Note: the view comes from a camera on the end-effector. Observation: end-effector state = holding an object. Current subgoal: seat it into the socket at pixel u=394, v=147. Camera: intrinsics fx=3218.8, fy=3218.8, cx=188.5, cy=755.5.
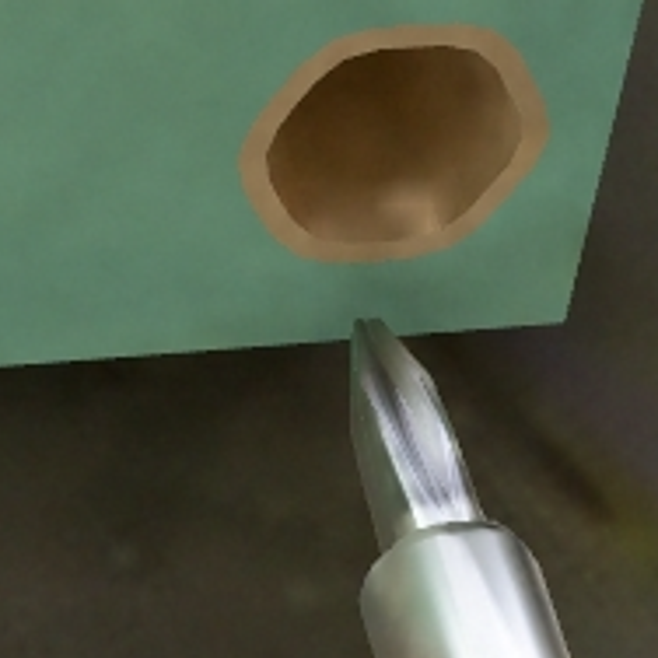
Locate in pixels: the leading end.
[363, 321]
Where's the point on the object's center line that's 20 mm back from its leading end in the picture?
[456, 601]
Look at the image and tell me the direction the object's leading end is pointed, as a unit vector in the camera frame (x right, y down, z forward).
[-0.21, -0.81, 0.55]
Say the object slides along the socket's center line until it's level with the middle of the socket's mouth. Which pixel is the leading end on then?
[354, 292]
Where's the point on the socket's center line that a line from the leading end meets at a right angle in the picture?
[404, 175]
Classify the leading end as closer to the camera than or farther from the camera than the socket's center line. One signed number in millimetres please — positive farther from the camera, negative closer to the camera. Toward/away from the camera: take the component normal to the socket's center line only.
+9.6
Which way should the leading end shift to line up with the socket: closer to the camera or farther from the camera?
Closer
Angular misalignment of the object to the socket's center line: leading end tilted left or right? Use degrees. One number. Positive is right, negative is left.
-1
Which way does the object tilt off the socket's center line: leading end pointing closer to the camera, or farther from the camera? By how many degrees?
Closer, 3°
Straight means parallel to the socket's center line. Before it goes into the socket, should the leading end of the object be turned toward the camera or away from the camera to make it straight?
away
